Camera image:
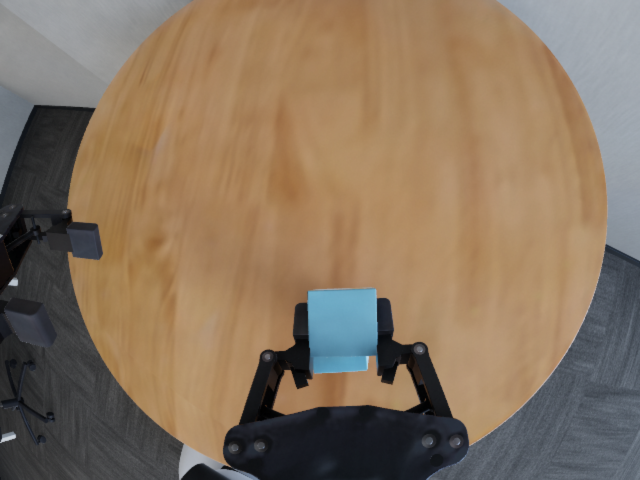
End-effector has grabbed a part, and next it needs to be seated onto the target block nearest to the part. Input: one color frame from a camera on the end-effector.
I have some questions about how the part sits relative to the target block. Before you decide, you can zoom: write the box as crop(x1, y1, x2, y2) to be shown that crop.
crop(240, 190, 460, 410)
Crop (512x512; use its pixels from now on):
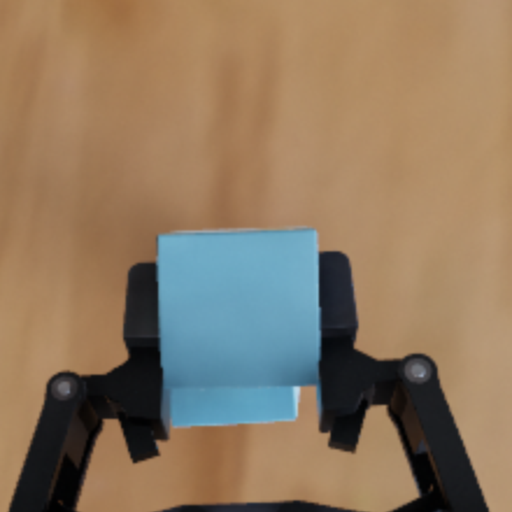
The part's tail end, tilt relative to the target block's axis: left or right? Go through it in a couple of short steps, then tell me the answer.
Leading end at [242, 294]
30 mm back along its center line: [238, 311]
If it were straight, that would be at [227, 310]
The difference has a component of 10.9 px right
At about 5.35 px/mm, that's 10.9 / 5.35 = 2.0 mm
Its tail end leans asin(2.0 / 30) = 4° that way, so its leading end points left
Answer: Right
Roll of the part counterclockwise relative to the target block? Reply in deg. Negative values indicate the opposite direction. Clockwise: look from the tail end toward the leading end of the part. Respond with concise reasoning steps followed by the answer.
Across its leading end, its midline runs from [177, 295] to [308, 291]
Matched to the target block, that would run from [177, 299] to [308, 287]
So it's rolled about 4° clockwise
Answer: -4
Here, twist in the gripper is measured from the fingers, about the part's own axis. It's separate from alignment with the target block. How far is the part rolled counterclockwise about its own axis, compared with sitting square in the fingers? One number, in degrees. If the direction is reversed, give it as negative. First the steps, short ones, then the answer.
Across its leading end, its midline runs from [177, 295] to [308, 291]
Square in the fingers, that would run from [177, 297] to [308, 289]
So it's rolled about 1° clockwise
Answer: -1
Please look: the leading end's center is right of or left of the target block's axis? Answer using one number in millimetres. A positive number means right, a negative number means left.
3.8
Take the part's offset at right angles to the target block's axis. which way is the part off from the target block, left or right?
right
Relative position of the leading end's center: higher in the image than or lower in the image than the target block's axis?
Higher
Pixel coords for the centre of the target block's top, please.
[228, 364]
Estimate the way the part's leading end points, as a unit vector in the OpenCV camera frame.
[0.10, 0.14, 0.99]
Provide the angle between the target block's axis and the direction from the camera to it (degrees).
13
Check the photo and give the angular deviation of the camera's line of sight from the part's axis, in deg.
6
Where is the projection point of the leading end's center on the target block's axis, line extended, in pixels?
[226, 367]
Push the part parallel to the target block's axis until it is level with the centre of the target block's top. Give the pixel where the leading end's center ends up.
[244, 292]
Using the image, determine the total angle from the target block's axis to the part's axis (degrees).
4
